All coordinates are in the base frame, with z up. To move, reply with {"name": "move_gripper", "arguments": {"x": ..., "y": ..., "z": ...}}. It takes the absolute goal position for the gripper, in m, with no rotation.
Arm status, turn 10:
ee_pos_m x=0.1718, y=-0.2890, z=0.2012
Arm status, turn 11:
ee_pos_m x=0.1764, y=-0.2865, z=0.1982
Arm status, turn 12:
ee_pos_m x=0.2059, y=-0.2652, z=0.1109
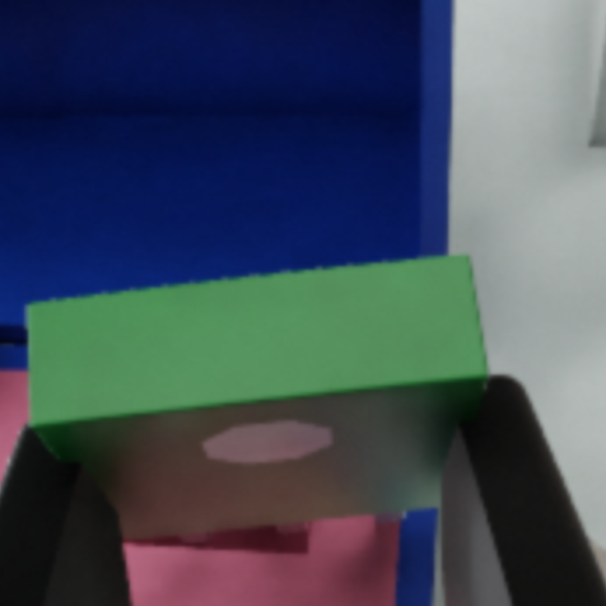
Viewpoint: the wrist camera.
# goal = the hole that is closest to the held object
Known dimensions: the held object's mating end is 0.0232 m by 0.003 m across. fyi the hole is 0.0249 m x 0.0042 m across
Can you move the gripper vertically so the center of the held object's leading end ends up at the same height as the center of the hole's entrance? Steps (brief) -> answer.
Now at x=0.2059, y=-0.2652, z=0.1109
Move by x=0.0000, y=0.0000, z=-0.0012
x: 0.2059 + 0.0000 = 0.2059
y: -0.2652 + 0.0000 = -0.2652
z: 0.1109 - 0.0012 = 0.1097
Final answer: {"name": "move_gripper", "arguments": {"x": 0.2059, "y": -0.2652, "z": 0.1097}}
